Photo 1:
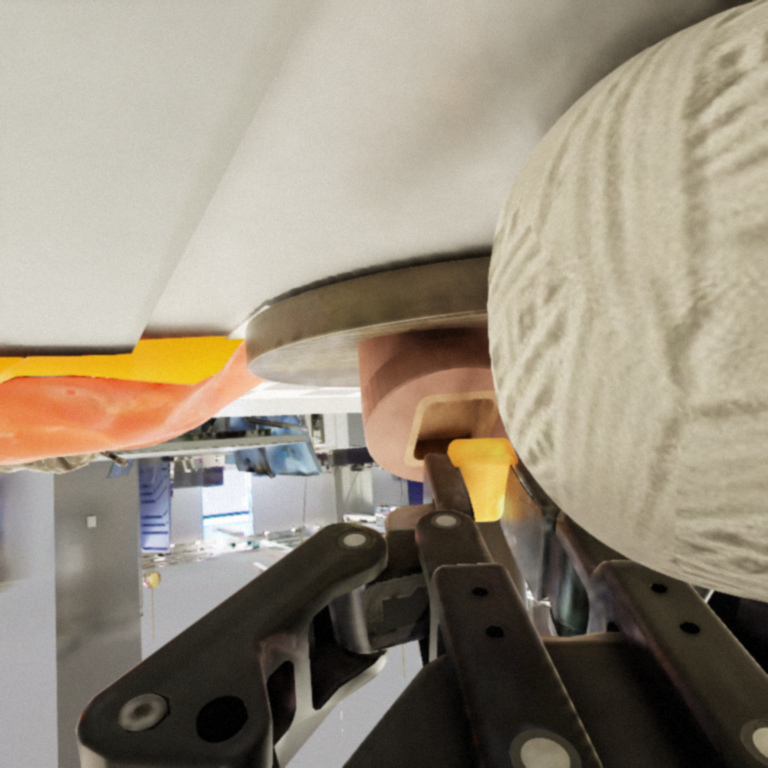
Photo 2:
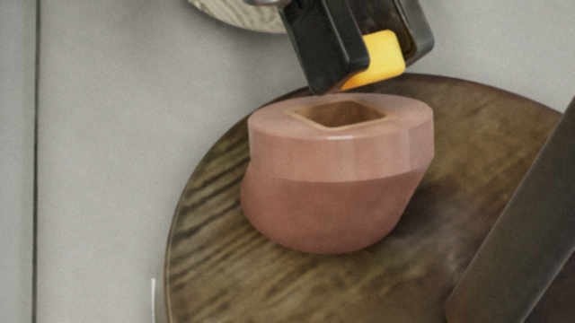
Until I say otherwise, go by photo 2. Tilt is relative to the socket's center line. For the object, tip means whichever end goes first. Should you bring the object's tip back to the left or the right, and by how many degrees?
The left, 13°
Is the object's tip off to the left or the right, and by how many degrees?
The right, 13°
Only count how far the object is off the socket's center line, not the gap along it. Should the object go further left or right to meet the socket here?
left
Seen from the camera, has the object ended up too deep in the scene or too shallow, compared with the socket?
Too shallow
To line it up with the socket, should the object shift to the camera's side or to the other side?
the other side
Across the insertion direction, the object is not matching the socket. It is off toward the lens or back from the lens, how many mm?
Toward the lens, 2.8 mm.
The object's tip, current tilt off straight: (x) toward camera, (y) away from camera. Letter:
x
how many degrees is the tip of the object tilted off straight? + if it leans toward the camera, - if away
+11°
